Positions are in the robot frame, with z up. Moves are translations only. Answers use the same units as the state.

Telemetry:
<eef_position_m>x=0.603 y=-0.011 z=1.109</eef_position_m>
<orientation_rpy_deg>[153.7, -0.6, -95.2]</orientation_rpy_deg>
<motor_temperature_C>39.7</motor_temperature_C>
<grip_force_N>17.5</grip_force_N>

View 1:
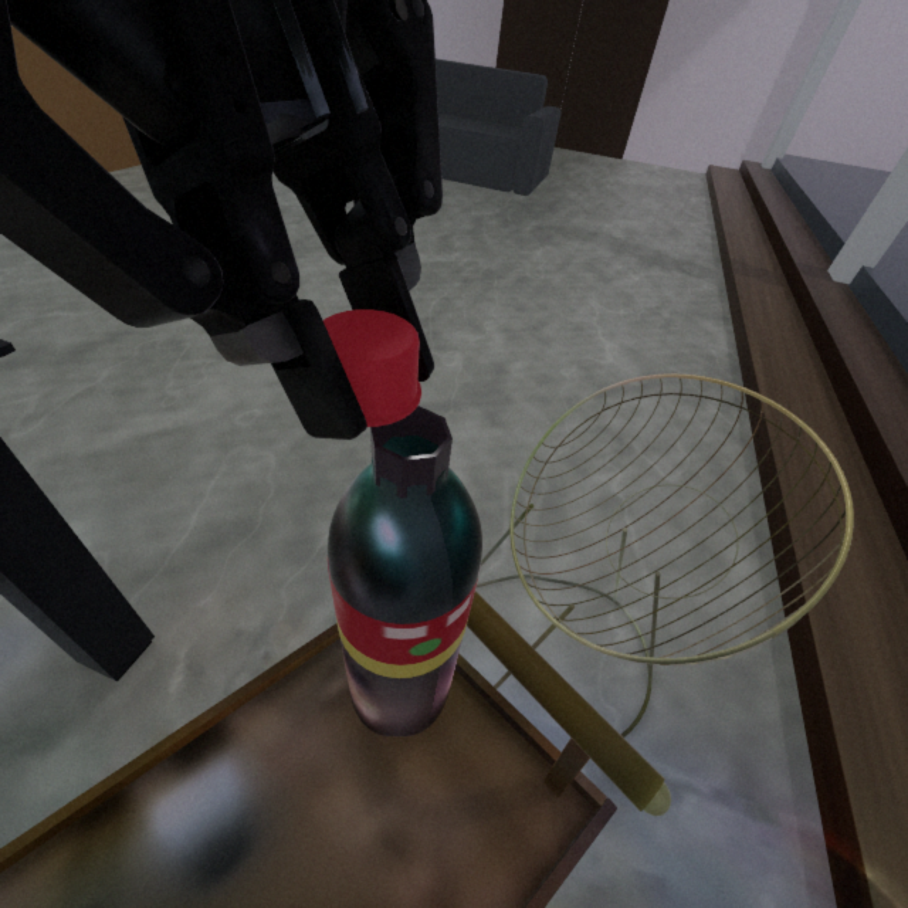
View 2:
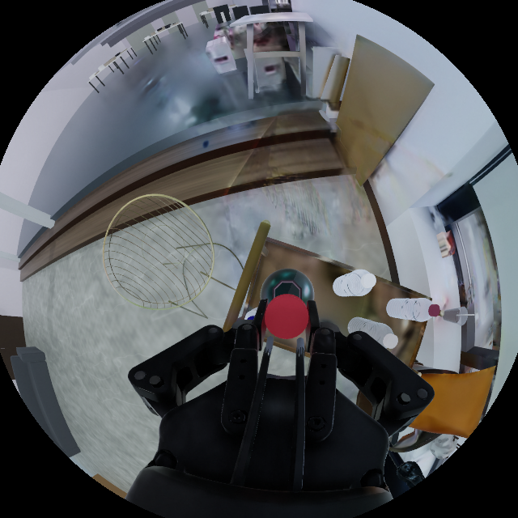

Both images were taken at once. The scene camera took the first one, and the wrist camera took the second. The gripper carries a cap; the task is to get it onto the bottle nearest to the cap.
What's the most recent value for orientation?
[153.7, -0.6, -95.2]

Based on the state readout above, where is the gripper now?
x=0.603 y=-0.011 z=1.109

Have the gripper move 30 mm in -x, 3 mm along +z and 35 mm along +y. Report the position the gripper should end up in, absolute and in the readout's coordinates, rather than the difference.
x=0.573 y=0.024 z=1.112
